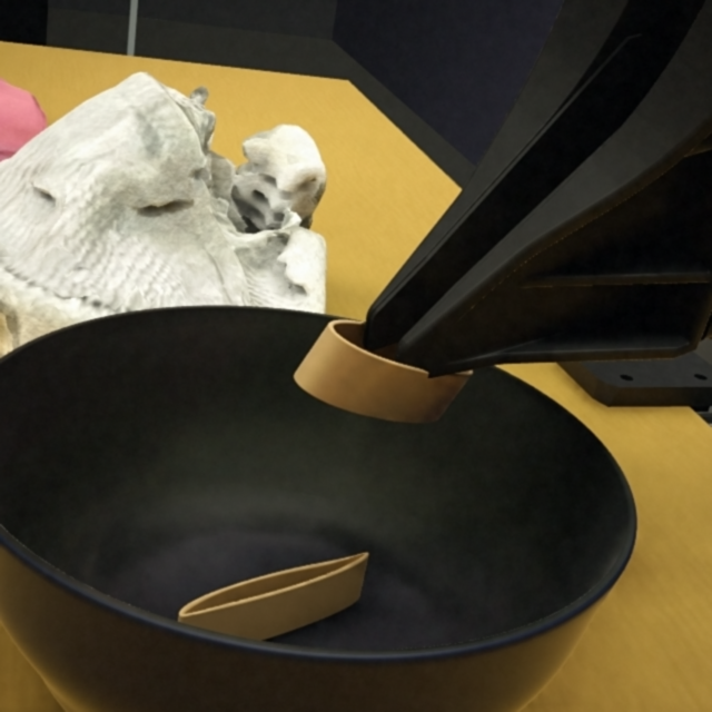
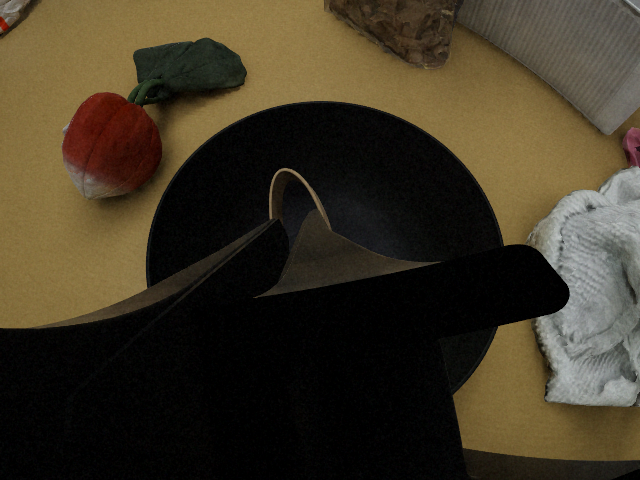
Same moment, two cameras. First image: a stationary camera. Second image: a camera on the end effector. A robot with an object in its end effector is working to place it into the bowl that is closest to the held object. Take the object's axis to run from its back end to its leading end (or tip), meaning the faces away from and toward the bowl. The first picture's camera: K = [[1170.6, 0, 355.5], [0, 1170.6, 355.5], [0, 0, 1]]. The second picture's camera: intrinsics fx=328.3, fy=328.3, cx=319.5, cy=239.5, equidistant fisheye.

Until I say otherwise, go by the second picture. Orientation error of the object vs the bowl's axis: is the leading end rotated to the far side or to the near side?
far side
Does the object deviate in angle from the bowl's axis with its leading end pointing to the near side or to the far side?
far side
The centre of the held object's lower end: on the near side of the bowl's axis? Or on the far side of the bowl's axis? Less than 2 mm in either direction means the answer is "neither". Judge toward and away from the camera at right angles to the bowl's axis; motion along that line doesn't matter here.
near side
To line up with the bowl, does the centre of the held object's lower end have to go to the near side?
no
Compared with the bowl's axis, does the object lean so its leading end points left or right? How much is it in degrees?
right, 7 degrees
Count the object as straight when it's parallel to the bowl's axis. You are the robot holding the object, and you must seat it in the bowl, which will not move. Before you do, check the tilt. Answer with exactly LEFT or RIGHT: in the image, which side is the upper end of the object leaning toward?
LEFT
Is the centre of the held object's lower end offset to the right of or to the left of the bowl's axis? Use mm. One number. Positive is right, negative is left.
-8.8
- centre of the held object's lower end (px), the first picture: (367, 398)
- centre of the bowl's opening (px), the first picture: (303, 436)
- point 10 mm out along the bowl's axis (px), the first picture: (309, 401)
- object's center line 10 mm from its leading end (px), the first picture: (389, 366)
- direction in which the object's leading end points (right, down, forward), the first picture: [-0.54, 0.78, 0.31]
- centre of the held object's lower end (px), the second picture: (309, 244)
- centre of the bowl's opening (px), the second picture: (331, 235)
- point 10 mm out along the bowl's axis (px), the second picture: (333, 225)
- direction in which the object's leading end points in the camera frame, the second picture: [0.13, 0.02, 0.99]
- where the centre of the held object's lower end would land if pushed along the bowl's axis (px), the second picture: (309, 258)
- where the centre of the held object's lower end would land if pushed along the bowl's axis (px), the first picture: (357, 451)
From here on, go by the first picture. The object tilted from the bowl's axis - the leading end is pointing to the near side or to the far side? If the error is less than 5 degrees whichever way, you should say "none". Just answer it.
none
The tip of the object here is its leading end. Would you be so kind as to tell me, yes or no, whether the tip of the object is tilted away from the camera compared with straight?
No
